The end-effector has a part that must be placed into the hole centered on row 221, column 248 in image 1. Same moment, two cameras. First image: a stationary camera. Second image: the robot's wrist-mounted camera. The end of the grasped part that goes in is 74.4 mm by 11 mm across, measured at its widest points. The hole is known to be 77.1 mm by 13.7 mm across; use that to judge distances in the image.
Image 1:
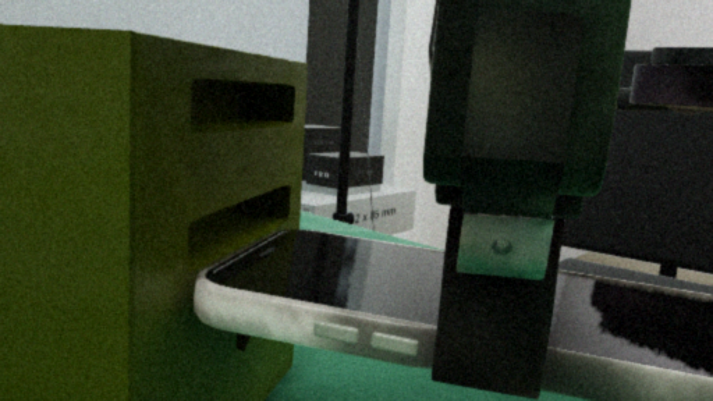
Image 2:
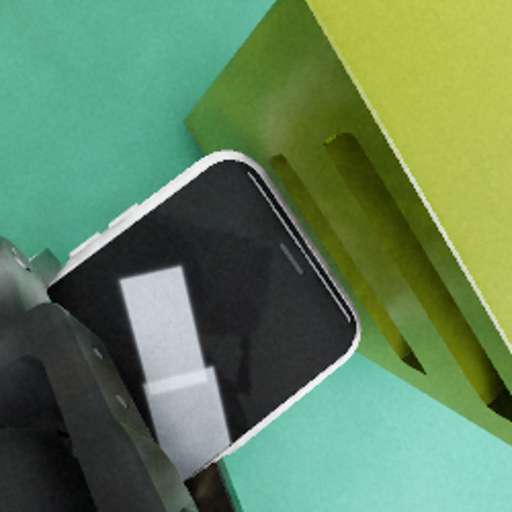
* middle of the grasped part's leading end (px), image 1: [238, 264]
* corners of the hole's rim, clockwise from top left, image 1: [188, 222], [290, 183], [289, 221], [187, 277]
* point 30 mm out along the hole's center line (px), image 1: [346, 232]
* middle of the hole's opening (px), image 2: [349, 270]
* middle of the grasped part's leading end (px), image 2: [307, 239]
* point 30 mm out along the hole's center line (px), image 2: [267, 337]
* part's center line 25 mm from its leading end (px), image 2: [240, 290]
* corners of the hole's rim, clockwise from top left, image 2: [265, 158], [282, 152], [430, 377], [401, 361]
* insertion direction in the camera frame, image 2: [0.78, -0.61, 0.11]
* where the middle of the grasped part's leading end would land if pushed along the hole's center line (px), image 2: [312, 235]
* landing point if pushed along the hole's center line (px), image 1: [231, 263]
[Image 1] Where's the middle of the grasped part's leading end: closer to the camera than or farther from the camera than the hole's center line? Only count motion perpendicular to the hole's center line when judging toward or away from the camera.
closer
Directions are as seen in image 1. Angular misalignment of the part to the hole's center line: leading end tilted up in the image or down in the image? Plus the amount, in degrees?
3° up
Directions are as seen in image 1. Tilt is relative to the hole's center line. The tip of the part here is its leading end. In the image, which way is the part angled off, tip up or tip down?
Tip up
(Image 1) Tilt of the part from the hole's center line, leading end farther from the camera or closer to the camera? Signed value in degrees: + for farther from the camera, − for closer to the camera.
-1
